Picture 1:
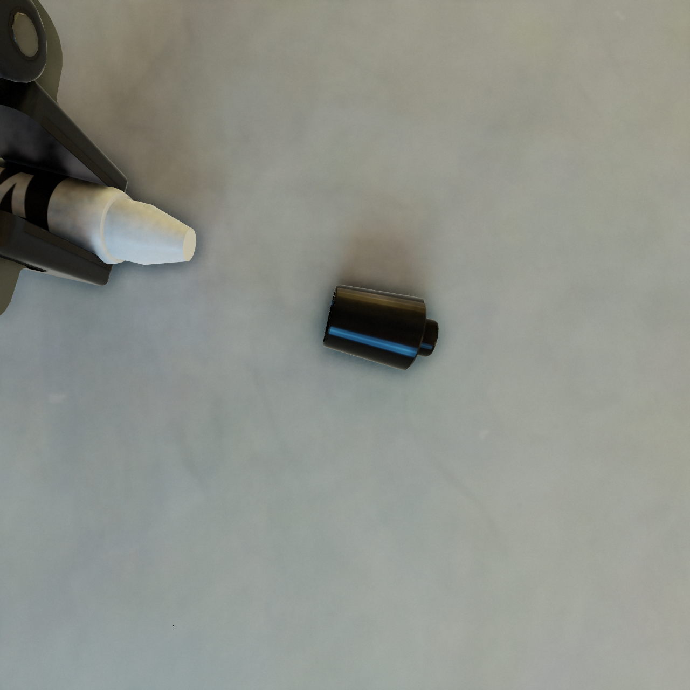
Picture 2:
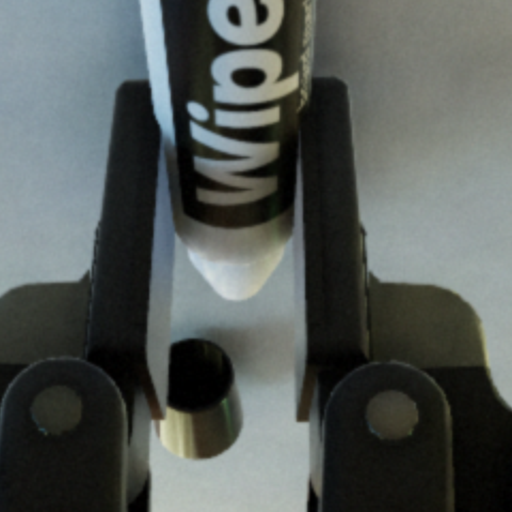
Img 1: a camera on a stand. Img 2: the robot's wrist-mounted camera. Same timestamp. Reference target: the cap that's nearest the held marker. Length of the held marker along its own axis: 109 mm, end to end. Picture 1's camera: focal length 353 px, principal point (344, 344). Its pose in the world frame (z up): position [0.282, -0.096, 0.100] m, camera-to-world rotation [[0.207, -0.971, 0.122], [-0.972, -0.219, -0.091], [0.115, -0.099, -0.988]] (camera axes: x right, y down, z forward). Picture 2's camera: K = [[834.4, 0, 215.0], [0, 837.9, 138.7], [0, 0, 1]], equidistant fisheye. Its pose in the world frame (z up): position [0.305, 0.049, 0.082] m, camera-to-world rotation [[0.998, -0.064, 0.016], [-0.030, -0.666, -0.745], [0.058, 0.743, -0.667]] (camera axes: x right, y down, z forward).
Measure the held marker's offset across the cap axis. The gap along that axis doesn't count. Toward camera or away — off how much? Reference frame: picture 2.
2.3 mm toward the camera.

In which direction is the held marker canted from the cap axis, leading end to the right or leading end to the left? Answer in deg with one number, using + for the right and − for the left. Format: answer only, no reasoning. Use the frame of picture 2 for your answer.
0

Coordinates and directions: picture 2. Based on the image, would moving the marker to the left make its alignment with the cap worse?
No

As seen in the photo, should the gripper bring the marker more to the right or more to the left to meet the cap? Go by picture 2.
It should bring it more to the left.
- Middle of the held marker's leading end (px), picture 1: (189, 245)
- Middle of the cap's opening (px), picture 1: (329, 315)
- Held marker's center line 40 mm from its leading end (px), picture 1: (17, 204)
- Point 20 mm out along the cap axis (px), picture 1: (252, 297)
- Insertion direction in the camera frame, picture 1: [0.97, 0.22, 0.09]
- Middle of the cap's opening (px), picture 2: (192, 374)
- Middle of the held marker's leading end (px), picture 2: (237, 278)
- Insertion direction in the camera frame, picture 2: [0.03, 0.67, 0.74]
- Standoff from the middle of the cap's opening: 37.5 mm
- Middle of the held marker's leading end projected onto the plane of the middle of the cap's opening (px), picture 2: (238, 381)
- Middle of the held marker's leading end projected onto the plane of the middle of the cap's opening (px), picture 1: (337, 280)
